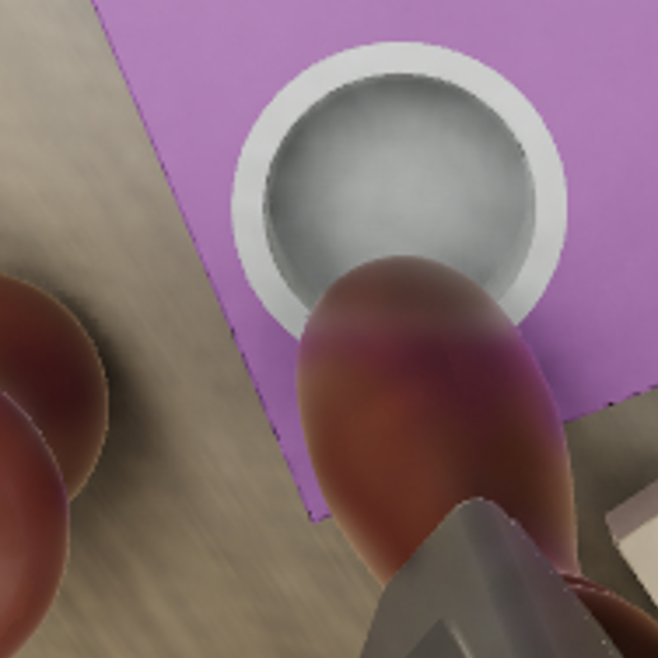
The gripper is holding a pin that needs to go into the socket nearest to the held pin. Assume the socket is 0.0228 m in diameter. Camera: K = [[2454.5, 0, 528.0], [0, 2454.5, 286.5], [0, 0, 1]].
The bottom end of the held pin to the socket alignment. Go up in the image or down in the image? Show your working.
Leading end at [399, 347], socket at [400, 209]
Gap along the axis ≈ 4.4 mm
Pushed straight in, it lands at [397, 336]
Its miss has a component of 126.9 px down in the image
Scale that way ≈ 11.79 px/mm
Offset = 126.9 / 11.79 = 10.8 mm
So: Up
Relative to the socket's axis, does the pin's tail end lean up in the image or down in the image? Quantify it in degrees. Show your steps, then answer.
Leading end at [399, 347]
30 mm back along its center line: [458, 497]
If it were straight, that would be at [407, 434]
The difference has a component of 66.4 px down in the image
At about 13.76 px/mm, that's 66.4 / 13.76 = 4.8 mm
Its tail end leans asin(4.8 / 30) = 9° that way, so its leading end points up in the image
So: 9° down
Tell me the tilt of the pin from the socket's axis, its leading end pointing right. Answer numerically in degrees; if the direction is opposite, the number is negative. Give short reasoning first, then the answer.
Leading end at [399, 347]
30 mm back along its center line: [458, 497]
If it were straight, that would be at [407, 434]
The difference has a component of 50.5 px right
At about 14.18 px/mm, that's 50.5 / 14.18 = 3.6 mm
Its tail end leans asin(3.6 / 30) = 7° that way, so its leading end points left
So: -7
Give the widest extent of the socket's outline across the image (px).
274
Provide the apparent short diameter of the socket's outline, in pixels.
268
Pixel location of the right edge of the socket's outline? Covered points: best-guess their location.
[536, 208]
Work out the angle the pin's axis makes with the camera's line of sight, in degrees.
22
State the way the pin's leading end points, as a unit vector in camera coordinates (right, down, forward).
[-0.19, -0.33, 0.92]
